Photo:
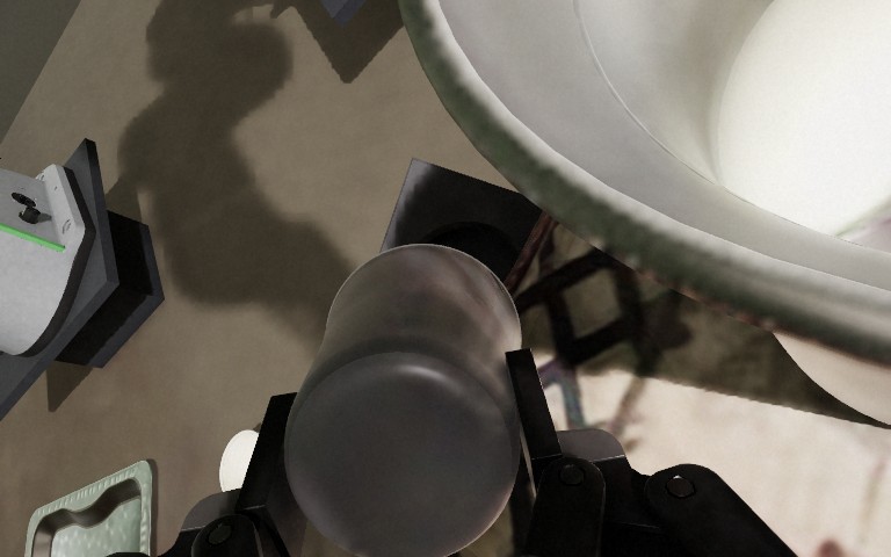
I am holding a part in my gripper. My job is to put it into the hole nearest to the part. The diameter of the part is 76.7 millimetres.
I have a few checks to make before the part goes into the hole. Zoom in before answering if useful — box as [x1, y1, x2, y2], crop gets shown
[220, 90, 610, 480]
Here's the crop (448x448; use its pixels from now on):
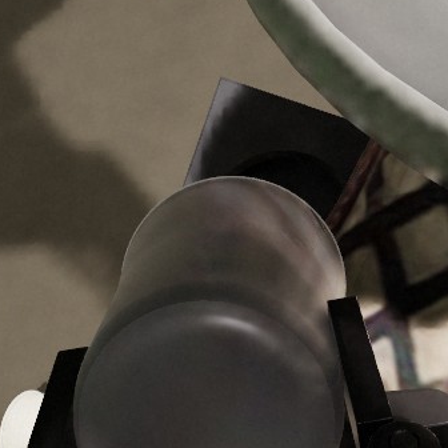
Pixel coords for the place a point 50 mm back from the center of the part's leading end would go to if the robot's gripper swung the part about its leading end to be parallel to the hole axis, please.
(218, 301)
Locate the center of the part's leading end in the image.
(233, 287)
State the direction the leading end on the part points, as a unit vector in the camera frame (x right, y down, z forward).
[0.01, -0.14, 0.99]
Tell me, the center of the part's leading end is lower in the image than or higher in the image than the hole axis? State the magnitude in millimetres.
Lower, 22 mm
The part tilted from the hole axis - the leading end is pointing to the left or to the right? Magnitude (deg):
Left, 2°
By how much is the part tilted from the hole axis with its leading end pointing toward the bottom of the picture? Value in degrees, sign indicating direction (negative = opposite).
-10
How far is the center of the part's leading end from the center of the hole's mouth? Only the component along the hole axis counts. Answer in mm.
Hard to tell when looking along the axis: probably 87 to 123 mm. A side view would settle it.
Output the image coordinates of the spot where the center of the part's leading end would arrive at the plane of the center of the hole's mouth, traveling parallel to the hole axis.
(251, 271)
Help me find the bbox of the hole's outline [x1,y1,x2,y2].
[206, 150, 361, 305]
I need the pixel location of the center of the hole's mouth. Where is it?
(283, 227)
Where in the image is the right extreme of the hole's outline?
(361, 227)
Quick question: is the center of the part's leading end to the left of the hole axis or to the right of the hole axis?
Left
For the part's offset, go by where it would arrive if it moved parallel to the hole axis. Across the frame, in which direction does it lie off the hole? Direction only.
left
